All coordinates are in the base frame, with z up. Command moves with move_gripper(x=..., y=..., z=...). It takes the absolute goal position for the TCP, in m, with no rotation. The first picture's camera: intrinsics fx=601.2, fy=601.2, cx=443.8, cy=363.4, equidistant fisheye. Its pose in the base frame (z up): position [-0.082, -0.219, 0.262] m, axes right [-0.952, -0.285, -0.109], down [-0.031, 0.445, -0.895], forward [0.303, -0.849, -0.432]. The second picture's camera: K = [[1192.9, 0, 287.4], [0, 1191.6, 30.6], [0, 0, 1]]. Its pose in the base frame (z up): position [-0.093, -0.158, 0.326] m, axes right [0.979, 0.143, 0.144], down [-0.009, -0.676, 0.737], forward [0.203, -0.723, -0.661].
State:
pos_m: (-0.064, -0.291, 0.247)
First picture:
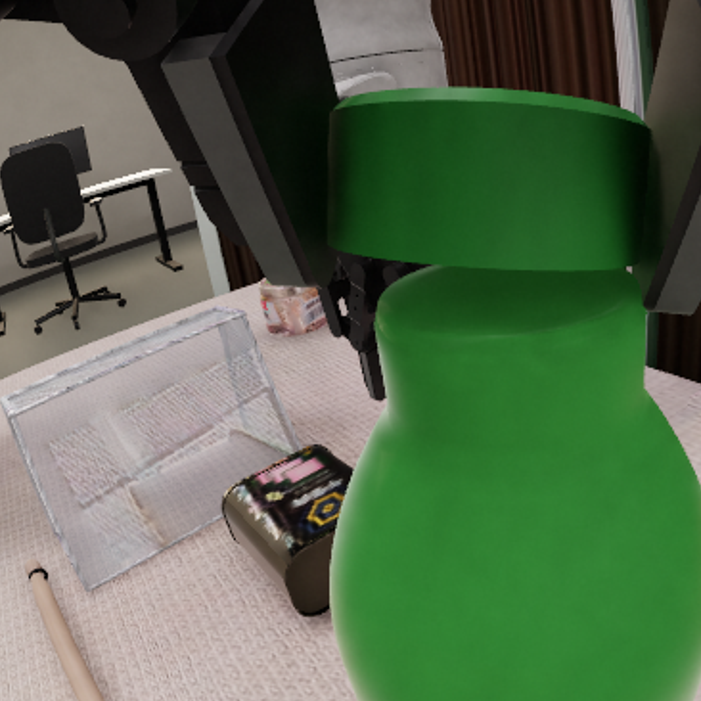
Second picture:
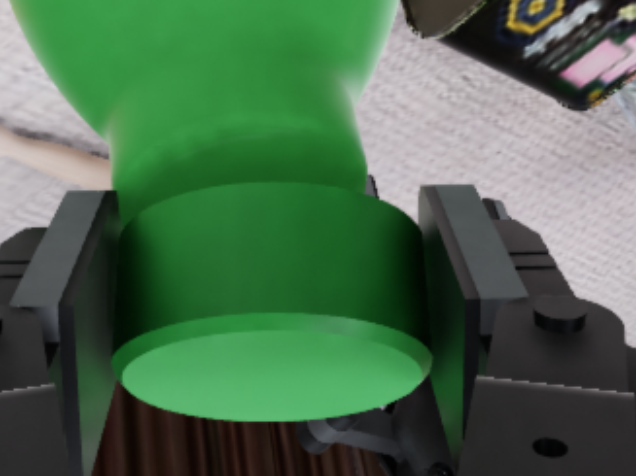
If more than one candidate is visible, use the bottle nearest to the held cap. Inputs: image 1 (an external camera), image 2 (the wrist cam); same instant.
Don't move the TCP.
move_gripper(x=-0.064, y=-0.291, z=0.247)
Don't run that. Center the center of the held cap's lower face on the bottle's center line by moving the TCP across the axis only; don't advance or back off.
move_gripper(x=-0.068, y=-0.287, z=0.247)
